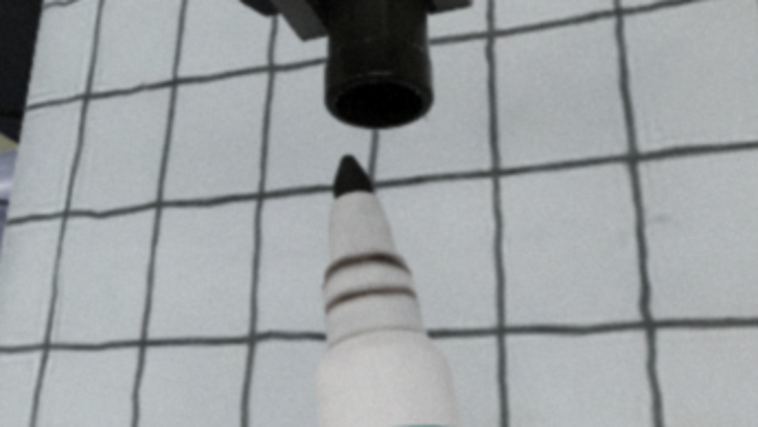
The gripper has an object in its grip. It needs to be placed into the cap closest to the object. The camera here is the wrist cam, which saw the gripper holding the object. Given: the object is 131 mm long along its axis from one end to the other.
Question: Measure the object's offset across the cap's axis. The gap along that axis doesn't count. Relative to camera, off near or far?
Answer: Near
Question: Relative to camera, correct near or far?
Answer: Far
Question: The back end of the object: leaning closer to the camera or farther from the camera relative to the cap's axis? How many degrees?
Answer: 9.4° closer
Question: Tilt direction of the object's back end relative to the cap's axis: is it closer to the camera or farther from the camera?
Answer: closer
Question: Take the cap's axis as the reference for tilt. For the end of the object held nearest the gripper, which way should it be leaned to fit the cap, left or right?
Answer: left
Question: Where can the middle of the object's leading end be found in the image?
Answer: (347, 157)
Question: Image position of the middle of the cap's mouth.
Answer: (379, 105)
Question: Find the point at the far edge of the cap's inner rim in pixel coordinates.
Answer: (378, 126)
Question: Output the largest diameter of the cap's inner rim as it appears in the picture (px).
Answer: 87
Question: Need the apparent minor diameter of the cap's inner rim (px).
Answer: 43
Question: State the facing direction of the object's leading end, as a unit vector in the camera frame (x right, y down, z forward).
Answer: [-0.12, -0.84, 0.53]
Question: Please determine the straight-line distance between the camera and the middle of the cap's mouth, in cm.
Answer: 12.3 cm
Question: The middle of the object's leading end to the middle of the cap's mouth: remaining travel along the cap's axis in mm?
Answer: 9.8 mm
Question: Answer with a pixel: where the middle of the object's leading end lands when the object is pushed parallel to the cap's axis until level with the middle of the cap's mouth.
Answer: (347, 95)
